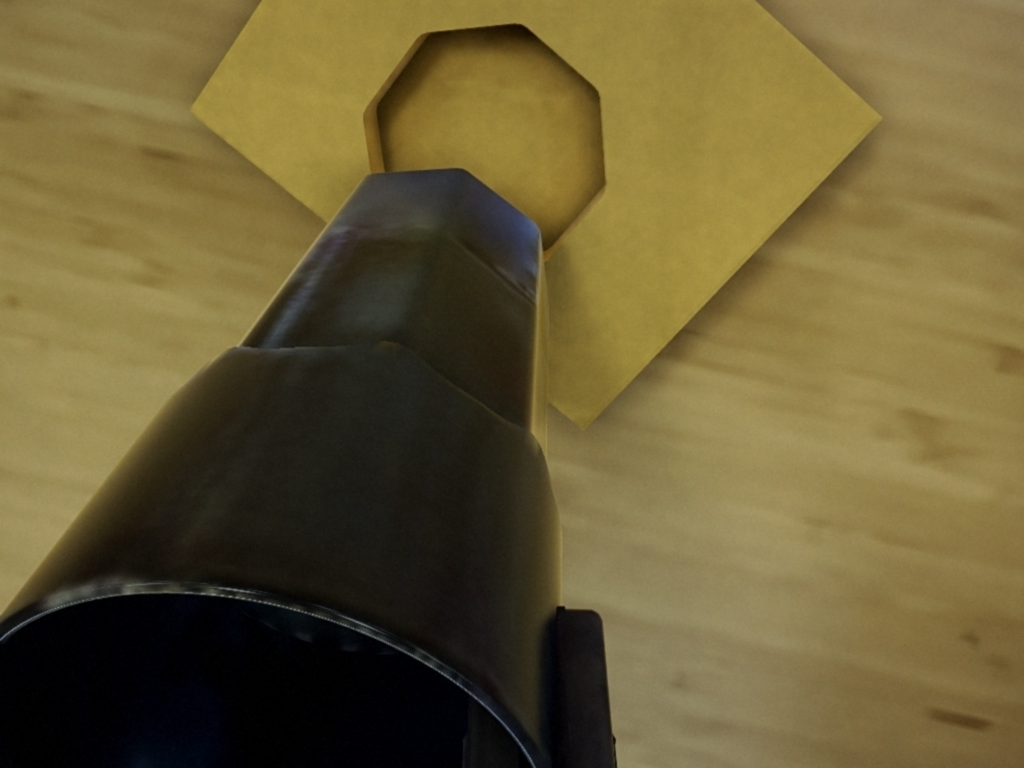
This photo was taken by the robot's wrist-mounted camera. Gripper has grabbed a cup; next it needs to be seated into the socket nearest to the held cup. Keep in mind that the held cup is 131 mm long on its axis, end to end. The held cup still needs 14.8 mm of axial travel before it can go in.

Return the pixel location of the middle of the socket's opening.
x=484, y=152
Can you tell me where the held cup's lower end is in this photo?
x=435, y=270
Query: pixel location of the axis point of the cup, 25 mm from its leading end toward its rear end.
x=414, y=330
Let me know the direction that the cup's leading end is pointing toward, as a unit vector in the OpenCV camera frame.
[0.11, -0.60, 0.79]
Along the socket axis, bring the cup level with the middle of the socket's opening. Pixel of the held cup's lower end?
x=445, y=254
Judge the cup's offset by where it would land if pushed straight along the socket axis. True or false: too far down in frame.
True
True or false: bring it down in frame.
False
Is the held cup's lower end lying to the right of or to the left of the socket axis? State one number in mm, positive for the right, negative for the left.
-9.6
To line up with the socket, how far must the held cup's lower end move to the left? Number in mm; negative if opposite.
-9.6
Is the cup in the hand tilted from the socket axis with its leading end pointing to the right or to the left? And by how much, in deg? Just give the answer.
0°
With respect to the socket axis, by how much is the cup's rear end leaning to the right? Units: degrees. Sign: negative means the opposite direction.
0
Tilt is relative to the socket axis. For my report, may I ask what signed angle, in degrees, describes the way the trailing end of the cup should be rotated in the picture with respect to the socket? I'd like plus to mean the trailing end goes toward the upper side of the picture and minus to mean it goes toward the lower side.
+15°
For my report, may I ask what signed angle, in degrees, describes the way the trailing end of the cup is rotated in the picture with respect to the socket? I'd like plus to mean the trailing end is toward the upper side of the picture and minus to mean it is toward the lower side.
-15°
